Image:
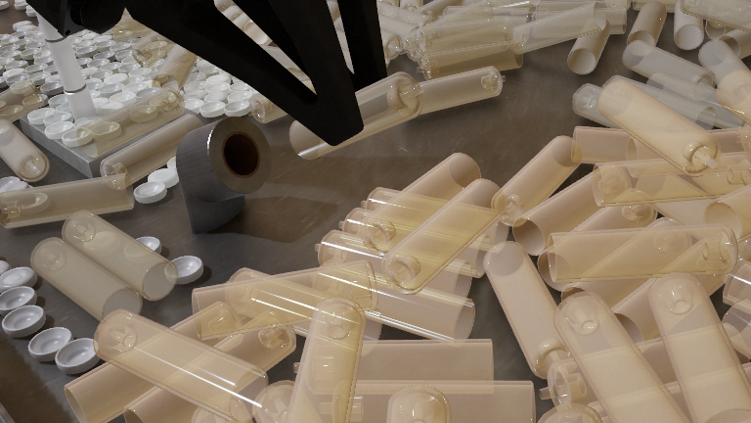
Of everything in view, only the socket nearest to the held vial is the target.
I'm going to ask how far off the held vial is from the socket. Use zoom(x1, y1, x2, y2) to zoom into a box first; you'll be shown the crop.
zoom(170, 10, 420, 260)
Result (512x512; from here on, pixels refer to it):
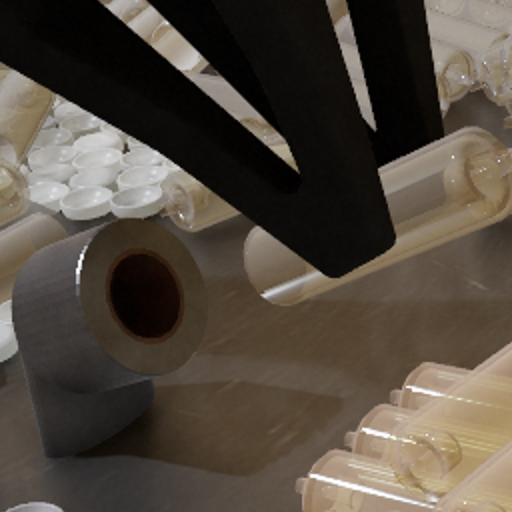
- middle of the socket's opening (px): [145, 295]
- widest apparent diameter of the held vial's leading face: 86 px
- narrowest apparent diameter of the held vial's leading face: 63 px
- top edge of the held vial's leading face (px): [260, 223]
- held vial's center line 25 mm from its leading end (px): [377, 220]
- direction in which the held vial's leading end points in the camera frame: [-0.69, 0.21, 0.69]
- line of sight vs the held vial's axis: 43°
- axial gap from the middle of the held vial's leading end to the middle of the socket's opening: 25.8 mm
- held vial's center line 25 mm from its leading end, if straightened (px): [382, 230]
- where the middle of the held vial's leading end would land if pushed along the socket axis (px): [179, 295]

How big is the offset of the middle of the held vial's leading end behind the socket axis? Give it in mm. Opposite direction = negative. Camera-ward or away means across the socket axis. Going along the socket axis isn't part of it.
7.3

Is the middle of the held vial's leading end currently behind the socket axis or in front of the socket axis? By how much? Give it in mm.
7.3 mm behind

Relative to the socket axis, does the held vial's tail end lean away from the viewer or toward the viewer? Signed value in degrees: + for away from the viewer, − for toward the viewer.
-1

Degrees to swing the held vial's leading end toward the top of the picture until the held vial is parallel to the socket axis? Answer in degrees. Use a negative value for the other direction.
4

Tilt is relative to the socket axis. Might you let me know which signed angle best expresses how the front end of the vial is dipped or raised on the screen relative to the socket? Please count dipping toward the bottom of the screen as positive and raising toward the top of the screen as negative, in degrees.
+4°
